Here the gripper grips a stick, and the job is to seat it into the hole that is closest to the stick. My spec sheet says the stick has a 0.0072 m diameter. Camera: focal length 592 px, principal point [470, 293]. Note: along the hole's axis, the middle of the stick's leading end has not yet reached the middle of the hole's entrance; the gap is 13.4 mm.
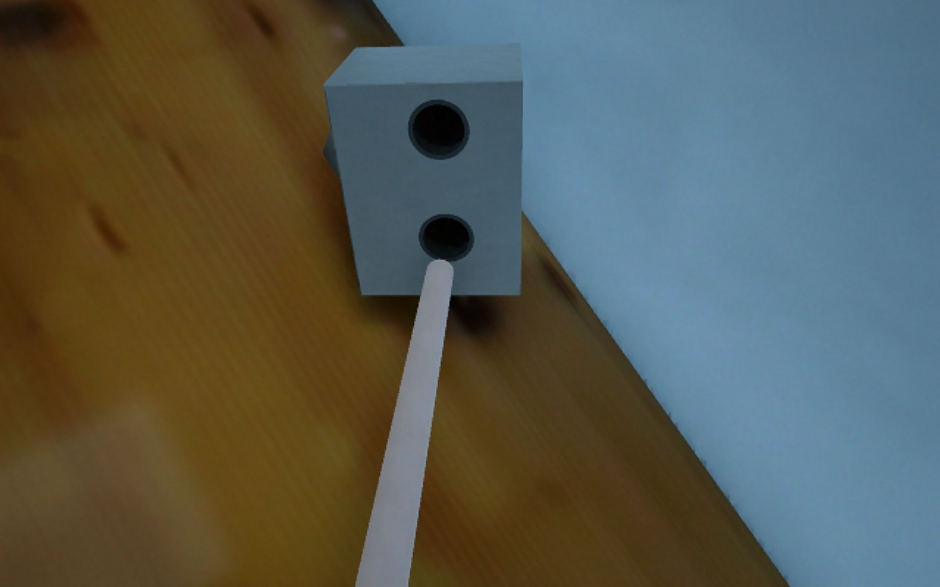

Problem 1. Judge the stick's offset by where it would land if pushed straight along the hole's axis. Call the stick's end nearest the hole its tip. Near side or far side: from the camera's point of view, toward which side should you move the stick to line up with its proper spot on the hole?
Near side
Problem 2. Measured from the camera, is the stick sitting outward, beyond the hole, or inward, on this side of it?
Outward
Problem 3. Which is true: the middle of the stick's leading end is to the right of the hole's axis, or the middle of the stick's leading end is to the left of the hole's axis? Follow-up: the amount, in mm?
Left, 0.1 mm
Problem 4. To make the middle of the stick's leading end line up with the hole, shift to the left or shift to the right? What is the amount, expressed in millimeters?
Right, 0.1 mm
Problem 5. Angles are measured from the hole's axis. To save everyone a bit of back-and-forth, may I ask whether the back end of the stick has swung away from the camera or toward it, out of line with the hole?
Toward
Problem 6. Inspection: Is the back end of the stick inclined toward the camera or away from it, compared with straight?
The back end is inclined 4° toward the camera.
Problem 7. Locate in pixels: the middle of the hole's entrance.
[446, 238]
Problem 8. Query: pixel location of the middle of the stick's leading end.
[440, 270]
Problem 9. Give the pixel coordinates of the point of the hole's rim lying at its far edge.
[443, 257]
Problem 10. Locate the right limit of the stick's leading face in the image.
[453, 272]
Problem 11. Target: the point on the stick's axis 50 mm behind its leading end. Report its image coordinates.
[416, 396]
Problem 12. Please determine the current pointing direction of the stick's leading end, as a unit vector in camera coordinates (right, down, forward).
[0.05, -0.53, 0.85]
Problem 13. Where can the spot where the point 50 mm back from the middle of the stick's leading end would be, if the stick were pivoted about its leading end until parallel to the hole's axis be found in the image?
[416, 407]
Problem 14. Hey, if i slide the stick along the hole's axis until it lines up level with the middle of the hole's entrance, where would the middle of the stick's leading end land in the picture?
[444, 244]
